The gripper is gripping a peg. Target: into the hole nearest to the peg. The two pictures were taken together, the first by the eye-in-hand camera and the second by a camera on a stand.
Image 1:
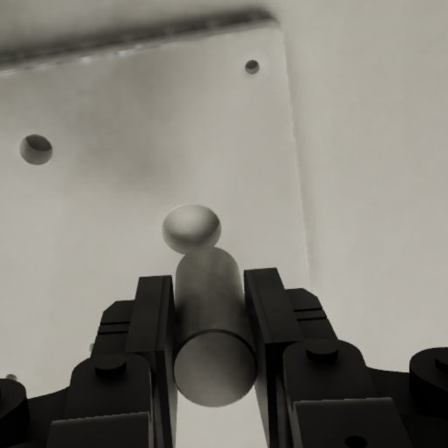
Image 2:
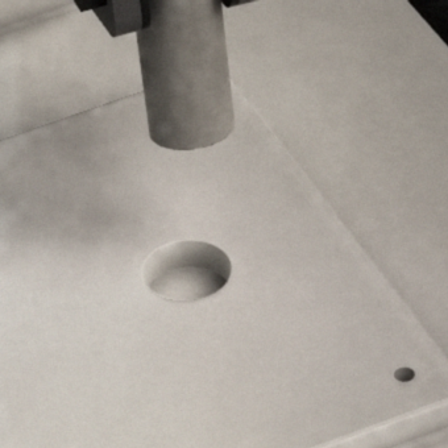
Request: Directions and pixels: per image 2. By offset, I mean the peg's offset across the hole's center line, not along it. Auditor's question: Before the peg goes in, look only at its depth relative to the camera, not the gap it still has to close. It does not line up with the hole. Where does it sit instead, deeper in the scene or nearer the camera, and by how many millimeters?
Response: Deeper in the scene, 5.1 mm

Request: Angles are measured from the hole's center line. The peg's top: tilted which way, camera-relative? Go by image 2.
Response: Away from the camera.

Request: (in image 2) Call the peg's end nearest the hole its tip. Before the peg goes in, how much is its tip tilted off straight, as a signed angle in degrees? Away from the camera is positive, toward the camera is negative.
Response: -13°

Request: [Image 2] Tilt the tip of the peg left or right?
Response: Left

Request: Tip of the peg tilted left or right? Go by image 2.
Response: Right

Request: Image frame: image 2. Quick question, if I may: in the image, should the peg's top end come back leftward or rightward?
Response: It should come back 3° rightward.

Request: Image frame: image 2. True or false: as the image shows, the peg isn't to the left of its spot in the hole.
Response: True

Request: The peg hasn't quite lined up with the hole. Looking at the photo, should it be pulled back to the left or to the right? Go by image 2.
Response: It should be pulled back to the left.
